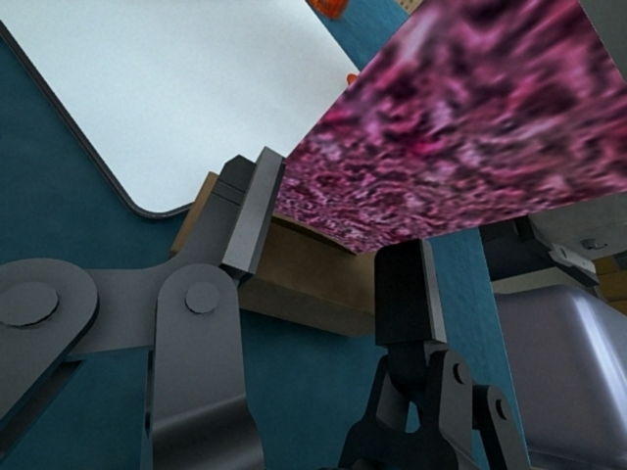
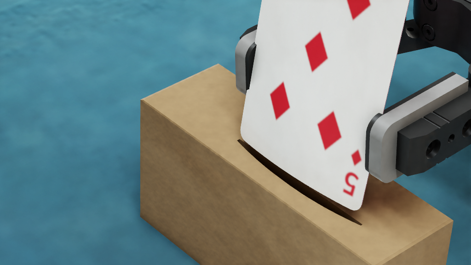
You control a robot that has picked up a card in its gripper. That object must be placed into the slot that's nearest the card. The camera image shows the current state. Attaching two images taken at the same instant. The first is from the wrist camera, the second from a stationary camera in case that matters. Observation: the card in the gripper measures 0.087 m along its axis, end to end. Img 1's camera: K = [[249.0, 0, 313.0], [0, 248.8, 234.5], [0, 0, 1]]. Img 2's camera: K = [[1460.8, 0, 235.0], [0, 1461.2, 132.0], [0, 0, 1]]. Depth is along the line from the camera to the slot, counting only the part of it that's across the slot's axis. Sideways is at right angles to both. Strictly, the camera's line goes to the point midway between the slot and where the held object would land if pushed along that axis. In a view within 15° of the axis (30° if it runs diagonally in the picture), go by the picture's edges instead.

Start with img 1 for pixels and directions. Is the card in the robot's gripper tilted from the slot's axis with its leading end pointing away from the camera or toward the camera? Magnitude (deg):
8° away
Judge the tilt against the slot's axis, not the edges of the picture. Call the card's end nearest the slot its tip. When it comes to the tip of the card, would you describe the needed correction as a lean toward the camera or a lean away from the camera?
Toward
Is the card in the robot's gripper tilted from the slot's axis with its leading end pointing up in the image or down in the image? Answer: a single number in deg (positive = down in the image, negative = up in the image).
-8
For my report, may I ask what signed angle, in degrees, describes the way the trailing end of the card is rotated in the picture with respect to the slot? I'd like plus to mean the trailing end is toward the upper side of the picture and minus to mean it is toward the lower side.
-8°
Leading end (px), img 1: (309, 228)
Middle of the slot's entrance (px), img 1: (305, 231)
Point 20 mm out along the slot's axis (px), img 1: (330, 210)
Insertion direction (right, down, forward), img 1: [-0.49, 0.39, 0.78]
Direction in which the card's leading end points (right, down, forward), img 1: [-0.49, 0.20, 0.85]
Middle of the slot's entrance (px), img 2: (294, 182)
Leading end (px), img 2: (294, 174)
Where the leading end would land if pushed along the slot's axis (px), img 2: (293, 182)
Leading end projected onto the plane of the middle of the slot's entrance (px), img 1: (305, 231)
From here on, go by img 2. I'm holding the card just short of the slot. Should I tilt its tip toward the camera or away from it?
Away from the camera.
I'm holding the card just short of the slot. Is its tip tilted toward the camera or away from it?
Toward the camera.
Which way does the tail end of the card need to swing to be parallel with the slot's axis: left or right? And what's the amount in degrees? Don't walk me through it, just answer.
6° left
